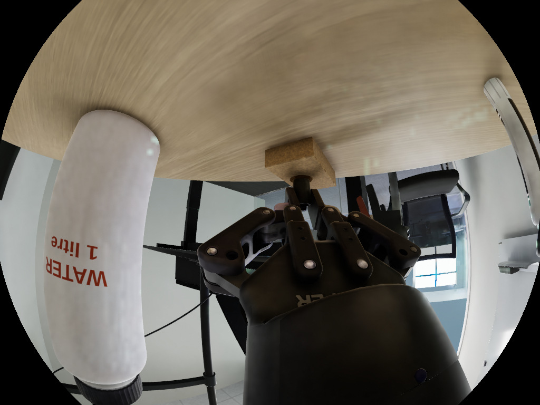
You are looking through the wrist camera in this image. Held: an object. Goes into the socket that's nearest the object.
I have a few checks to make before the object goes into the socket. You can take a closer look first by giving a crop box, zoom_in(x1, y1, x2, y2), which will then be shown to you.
zoom_in(240, 140, 340, 240)
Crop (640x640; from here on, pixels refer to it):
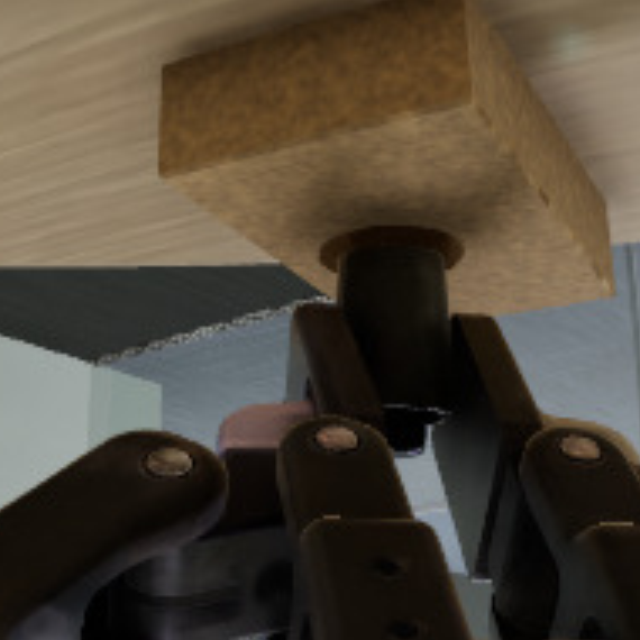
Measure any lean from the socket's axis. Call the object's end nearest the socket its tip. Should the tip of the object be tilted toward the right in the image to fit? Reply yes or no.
no
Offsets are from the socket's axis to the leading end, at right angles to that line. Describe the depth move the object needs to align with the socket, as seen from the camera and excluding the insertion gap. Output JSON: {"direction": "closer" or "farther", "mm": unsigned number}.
{"direction": "farther", "mm": 10.3}
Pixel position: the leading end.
(391, 259)
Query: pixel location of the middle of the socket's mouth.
(391, 254)
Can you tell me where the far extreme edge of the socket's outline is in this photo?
(392, 282)
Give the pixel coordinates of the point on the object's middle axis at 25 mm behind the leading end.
(391, 429)
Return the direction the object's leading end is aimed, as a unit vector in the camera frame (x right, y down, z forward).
[0.04, -0.98, 0.18]
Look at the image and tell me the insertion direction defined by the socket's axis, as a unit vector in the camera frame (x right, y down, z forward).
[0.02, -0.96, 0.27]
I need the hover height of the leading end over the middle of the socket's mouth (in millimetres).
5.1 mm
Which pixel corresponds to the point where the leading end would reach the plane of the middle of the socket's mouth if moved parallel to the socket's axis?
(390, 228)
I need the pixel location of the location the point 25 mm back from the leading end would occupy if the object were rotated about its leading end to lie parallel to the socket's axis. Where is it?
(397, 426)
